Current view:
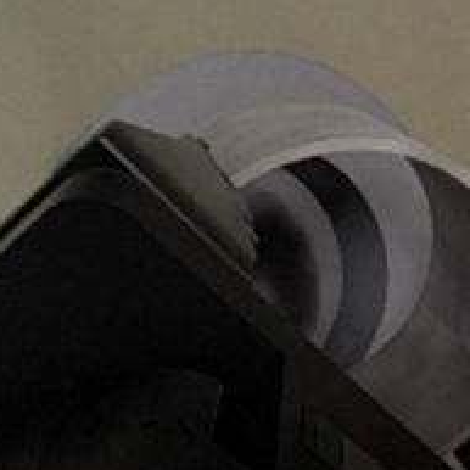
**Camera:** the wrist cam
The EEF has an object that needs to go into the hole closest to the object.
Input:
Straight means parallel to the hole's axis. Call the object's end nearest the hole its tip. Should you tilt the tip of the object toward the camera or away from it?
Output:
toward
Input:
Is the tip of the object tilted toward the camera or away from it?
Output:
away
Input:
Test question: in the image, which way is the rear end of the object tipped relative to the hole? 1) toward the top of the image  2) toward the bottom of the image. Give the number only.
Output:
2
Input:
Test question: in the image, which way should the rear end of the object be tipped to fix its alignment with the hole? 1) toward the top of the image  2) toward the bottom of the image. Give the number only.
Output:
1
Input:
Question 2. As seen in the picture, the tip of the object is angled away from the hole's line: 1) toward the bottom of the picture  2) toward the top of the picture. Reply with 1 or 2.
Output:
2
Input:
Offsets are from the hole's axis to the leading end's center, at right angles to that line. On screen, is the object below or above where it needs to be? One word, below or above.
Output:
above
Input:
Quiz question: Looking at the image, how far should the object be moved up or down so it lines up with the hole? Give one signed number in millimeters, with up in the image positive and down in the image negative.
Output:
-5.1 mm
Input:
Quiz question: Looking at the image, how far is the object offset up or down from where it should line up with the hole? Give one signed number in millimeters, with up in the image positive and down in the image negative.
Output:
+5.1 mm
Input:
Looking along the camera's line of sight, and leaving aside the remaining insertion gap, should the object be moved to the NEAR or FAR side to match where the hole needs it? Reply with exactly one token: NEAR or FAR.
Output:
FAR
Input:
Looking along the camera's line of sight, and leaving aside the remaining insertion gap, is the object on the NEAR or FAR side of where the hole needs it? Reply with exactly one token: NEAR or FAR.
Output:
NEAR
